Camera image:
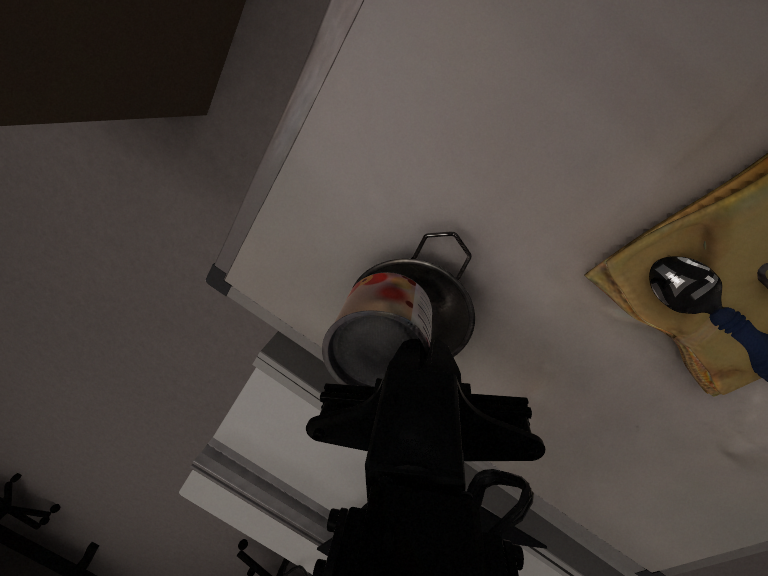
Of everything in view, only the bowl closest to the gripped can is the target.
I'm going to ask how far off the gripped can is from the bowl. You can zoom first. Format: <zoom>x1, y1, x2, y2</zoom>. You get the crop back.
<zoom>250, 180, 560, 490</zoom>
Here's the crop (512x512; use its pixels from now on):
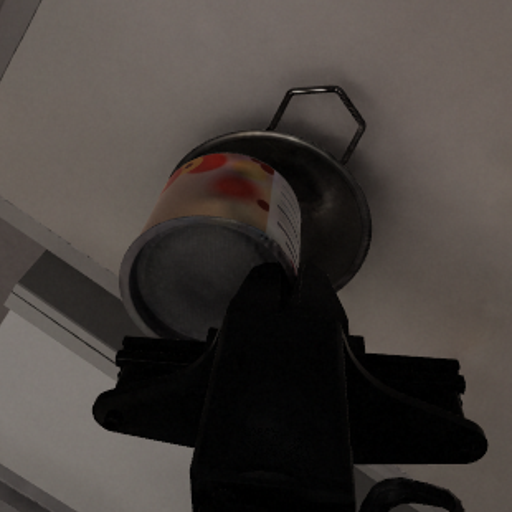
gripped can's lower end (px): [229, 216]
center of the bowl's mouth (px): [262, 228]
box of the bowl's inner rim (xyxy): [170, 140, 362, 304]
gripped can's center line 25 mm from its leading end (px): [221, 247]
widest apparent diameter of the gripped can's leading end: 142 px
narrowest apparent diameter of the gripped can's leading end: 120 px
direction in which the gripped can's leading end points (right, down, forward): [0.15, -0.46, 0.88]
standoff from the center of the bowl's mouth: 10.0 mm
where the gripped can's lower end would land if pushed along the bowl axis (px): [233, 205]
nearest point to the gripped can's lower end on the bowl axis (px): [258, 240]
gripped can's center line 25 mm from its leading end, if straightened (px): [217, 248]

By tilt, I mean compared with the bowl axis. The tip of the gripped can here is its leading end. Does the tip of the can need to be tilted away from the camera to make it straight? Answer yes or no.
no

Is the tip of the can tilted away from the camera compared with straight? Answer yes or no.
yes

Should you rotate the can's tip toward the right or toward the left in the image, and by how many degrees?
Toward the right, 3°

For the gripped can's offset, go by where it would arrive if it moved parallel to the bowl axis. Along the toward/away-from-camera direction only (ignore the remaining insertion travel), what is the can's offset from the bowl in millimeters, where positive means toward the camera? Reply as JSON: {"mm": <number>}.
{"mm": 7.5}

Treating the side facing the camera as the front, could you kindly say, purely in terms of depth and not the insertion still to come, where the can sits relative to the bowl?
In front of it
